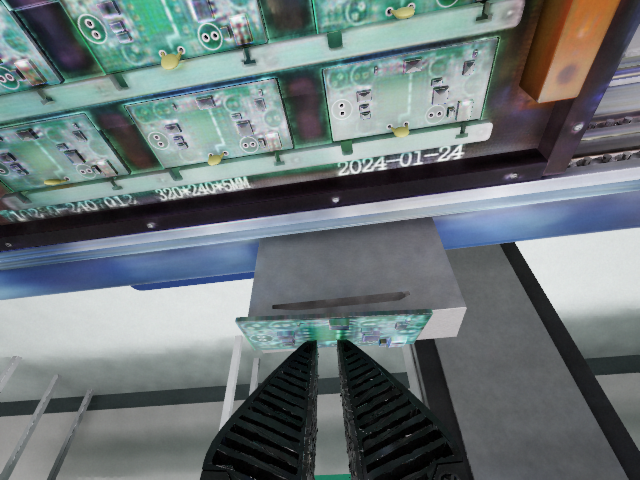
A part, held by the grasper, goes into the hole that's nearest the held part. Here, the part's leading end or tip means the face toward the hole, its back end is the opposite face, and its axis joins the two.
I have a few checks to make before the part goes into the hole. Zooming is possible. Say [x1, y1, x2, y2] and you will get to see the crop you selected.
[140, 110, 510, 480]
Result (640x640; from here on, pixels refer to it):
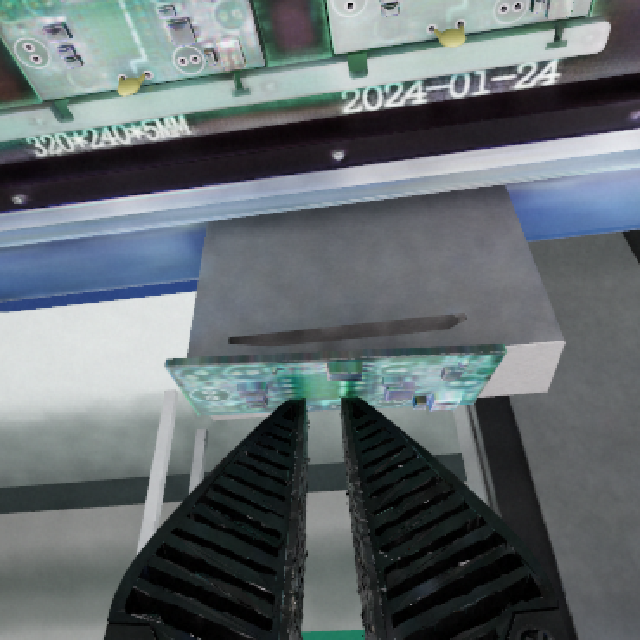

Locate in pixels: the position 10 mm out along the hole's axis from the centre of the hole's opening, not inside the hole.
(340, 313)

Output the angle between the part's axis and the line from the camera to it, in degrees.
17.0°

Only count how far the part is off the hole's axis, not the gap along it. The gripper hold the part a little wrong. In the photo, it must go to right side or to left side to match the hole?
Right side

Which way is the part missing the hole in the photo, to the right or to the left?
It's missing it to the left.

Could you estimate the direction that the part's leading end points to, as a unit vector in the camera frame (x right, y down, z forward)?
[0.04, 0.59, 0.81]

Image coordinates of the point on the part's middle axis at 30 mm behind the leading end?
(335, 363)

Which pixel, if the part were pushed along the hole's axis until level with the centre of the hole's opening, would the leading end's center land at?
(339, 422)

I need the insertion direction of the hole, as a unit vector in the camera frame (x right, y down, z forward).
[0.16, 0.66, 0.73]

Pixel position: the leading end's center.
(335, 410)

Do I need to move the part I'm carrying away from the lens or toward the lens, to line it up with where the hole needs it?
I need to move it away from the lens.

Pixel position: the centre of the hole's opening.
(344, 332)

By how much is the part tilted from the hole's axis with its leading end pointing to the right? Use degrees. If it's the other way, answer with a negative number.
-5.7

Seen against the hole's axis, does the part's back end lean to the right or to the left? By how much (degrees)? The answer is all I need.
Right, 5.7°

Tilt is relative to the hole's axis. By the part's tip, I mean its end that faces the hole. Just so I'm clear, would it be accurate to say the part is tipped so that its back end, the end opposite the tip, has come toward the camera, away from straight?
Yes

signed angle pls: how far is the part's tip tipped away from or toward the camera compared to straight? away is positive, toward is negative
+7.6°
